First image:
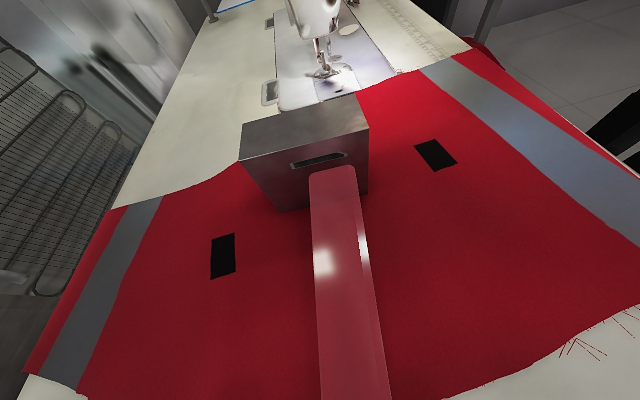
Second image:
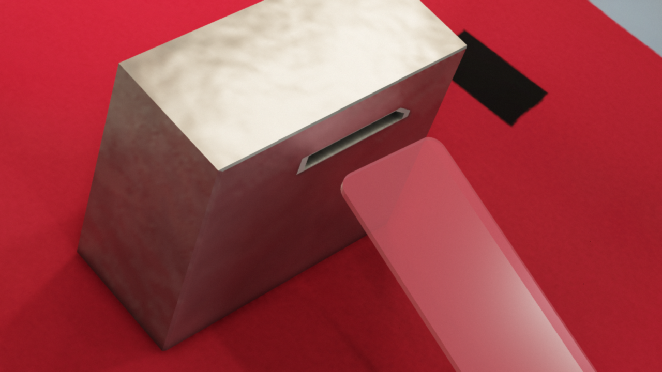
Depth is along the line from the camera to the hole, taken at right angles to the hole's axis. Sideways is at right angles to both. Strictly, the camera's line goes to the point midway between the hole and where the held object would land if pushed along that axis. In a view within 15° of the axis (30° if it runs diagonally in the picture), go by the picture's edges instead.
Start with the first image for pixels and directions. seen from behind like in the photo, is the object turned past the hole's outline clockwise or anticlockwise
anticlockwise

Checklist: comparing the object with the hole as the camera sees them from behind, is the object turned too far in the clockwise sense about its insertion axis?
No

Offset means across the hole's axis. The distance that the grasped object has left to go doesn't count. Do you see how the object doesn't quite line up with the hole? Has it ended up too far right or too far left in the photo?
It's ended up too far right.

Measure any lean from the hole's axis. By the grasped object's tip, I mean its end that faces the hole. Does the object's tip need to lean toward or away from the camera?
It needs to lean away from the camera.

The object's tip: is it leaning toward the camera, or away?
toward

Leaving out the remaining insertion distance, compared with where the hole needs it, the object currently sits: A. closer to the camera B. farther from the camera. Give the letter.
B

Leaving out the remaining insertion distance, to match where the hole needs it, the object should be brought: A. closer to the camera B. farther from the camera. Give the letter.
A

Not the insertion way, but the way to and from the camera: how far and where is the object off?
5 mm too far from the camera

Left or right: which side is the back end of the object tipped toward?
Left
